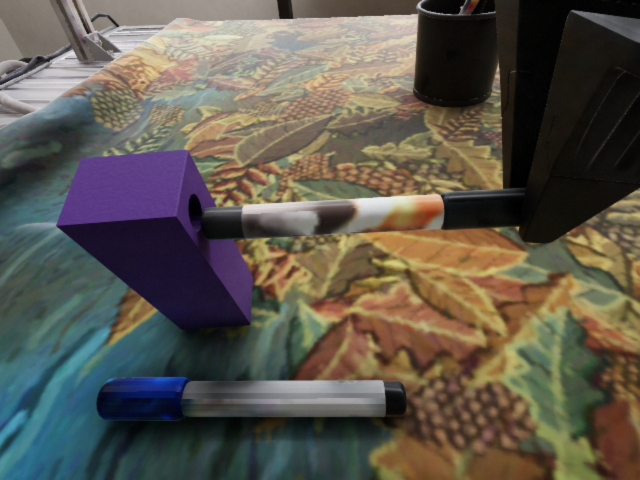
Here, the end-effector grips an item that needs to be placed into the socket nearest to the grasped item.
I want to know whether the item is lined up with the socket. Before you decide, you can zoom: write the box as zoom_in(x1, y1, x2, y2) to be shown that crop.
zoom_in(160, 140, 320, 300)
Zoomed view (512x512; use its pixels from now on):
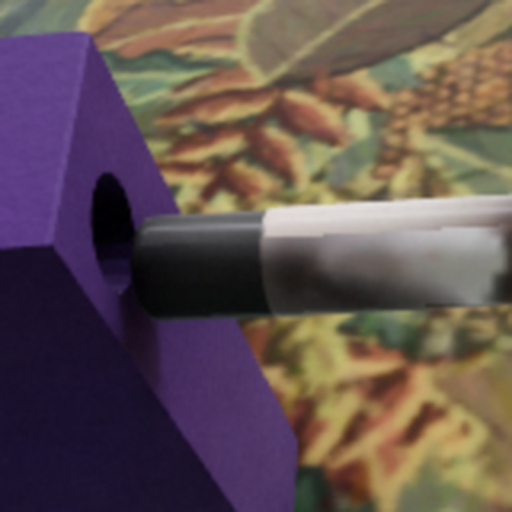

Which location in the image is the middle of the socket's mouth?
(114, 232)

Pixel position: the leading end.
(141, 269)

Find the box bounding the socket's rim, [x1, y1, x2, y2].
[90, 172, 135, 292]

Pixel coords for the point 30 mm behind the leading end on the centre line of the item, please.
(406, 255)

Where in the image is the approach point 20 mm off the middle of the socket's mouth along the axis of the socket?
(295, 218)

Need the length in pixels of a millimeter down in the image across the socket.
9.2

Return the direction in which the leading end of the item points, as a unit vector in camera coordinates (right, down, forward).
[-1.00, 0.05, 0.03]

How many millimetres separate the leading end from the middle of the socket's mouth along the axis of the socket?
1.3 mm

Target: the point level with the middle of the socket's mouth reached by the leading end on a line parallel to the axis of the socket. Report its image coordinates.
(130, 270)

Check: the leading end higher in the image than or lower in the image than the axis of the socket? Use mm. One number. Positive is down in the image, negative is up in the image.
+4.3

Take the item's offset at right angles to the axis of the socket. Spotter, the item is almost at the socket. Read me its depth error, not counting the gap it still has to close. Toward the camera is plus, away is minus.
-4.0 mm

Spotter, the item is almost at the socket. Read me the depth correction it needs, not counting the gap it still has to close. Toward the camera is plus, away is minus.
+4.0 mm

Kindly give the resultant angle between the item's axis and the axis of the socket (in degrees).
1°
